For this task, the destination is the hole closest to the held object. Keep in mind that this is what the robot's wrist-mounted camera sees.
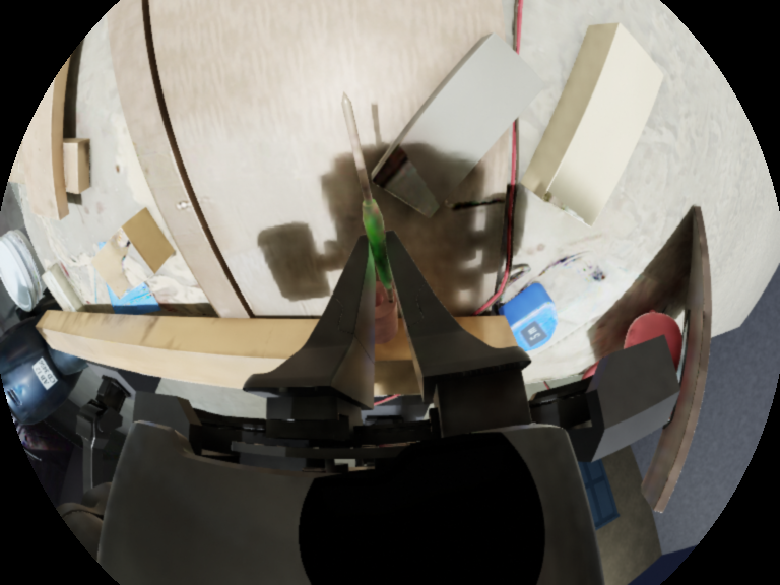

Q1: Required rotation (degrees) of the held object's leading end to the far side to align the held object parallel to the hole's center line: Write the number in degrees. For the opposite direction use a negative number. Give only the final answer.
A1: 1
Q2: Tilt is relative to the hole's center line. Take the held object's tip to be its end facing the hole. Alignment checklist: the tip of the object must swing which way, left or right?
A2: left
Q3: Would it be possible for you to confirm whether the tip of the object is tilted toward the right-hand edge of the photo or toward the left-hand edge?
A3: It is tilted toward the right-hand edge.
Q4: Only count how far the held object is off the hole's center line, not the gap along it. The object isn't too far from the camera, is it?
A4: No, it isn't.
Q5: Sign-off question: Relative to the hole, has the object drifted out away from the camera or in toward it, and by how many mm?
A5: In toward the camera, 4.2 mm
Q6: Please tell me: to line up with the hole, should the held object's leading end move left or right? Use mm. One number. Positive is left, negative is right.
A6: 9.6
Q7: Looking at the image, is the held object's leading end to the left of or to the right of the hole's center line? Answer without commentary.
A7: Right
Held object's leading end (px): (391, 300)
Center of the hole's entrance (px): (374, 299)
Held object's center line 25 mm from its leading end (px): (385, 274)
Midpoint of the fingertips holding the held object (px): (376, 239)
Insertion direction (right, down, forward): [0.05, 0.54, 0.84]
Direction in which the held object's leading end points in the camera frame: [0.12, 0.55, 0.83]
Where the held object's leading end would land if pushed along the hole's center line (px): (391, 303)
